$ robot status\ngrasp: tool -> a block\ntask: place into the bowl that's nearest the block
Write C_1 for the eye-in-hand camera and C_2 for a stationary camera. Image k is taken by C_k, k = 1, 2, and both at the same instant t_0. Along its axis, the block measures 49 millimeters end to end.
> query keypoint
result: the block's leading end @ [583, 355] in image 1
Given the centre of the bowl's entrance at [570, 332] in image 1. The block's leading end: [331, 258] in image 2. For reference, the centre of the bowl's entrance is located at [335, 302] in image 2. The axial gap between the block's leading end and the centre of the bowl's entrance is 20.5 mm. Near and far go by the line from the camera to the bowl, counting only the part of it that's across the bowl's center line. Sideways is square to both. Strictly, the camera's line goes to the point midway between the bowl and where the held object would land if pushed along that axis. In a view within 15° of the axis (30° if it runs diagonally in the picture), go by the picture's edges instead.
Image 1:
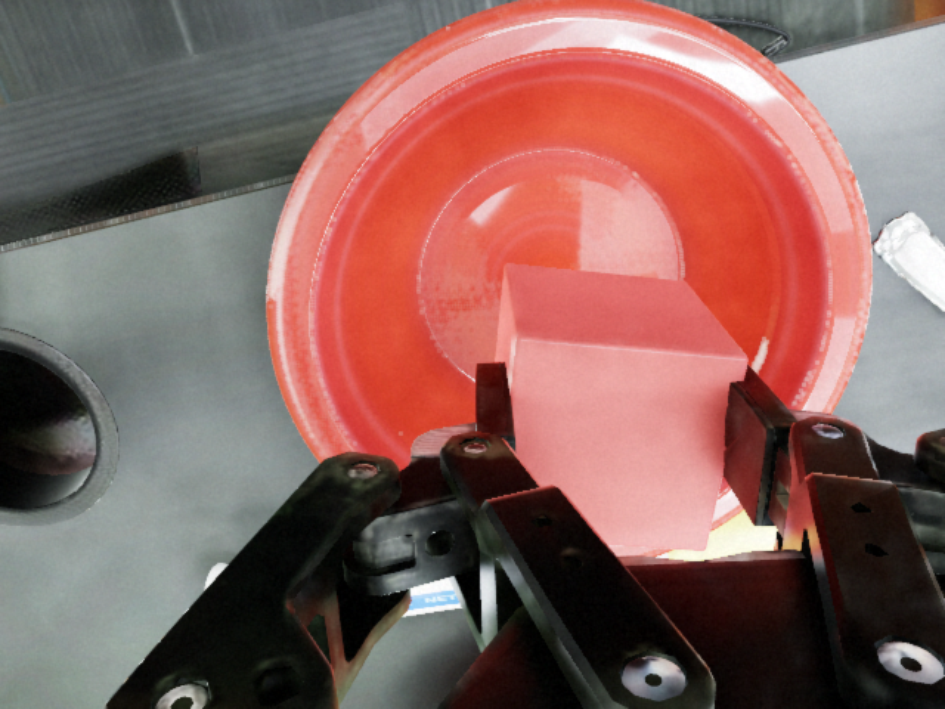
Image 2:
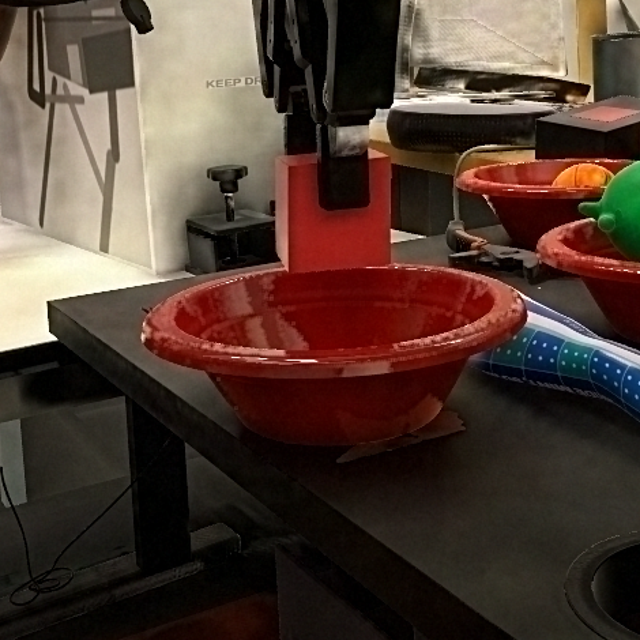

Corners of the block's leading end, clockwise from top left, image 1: [504, 261], [691, 281], [655, 440], [483, 425]
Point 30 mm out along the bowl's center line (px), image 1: [587, 373]
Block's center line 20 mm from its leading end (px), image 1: [596, 387]
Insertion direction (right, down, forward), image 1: [-0.02, -0.37, 0.93]
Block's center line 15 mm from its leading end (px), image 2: [330, 226]
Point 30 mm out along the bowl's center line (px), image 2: [332, 238]
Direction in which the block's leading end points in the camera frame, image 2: [0.04, 0.99, 0.11]
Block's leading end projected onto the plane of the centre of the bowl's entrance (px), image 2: [333, 302]
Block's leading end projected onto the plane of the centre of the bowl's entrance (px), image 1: [572, 329]
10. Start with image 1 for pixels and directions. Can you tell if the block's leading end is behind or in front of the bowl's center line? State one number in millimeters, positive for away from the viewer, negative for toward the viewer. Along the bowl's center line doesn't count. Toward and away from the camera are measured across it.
-1
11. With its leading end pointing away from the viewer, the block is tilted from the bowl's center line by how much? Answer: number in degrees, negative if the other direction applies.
0
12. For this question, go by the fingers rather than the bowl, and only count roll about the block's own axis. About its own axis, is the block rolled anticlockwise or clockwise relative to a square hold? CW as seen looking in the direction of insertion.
Clockwise
